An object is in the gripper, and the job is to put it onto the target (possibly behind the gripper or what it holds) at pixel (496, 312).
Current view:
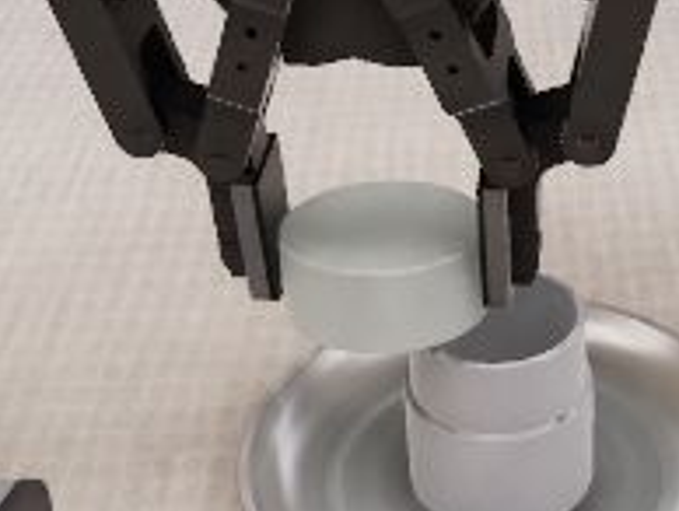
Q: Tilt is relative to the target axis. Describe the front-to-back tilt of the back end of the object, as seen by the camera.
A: Leaning away from the camera
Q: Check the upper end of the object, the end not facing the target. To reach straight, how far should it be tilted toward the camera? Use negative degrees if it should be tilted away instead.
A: 6.3°
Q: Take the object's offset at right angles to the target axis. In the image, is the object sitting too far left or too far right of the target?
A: Left
